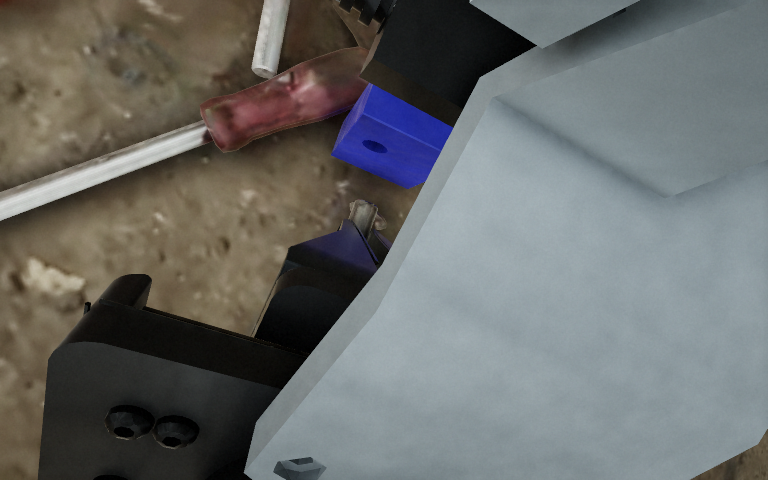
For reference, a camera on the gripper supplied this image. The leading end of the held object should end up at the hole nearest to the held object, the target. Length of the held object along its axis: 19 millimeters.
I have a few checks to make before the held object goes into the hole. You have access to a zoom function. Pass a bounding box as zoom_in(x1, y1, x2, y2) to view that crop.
zoom_in(280, 70, 450, 240)
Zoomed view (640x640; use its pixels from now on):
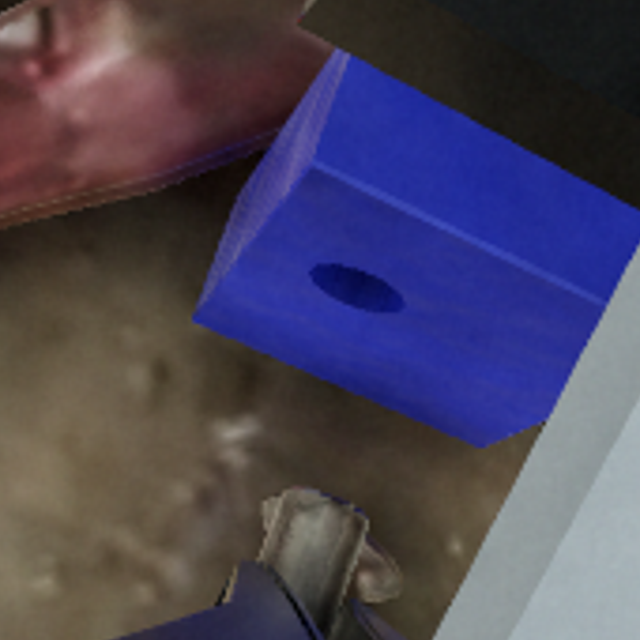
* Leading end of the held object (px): (327, 503)
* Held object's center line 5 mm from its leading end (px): (312, 546)
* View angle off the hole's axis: 69°
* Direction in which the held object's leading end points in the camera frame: [0.32, -0.93, 0.16]
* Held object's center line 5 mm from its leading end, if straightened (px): (312, 546)
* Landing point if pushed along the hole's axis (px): (408, 274)

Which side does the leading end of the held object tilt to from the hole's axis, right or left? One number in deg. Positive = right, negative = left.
1

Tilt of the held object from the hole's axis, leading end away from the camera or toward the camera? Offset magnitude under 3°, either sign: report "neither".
neither

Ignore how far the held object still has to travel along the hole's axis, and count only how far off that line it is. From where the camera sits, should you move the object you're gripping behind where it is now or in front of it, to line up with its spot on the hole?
Behind

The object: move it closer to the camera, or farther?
Farther

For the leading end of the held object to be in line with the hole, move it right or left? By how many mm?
Left, 5 mm

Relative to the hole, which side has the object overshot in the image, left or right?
Right
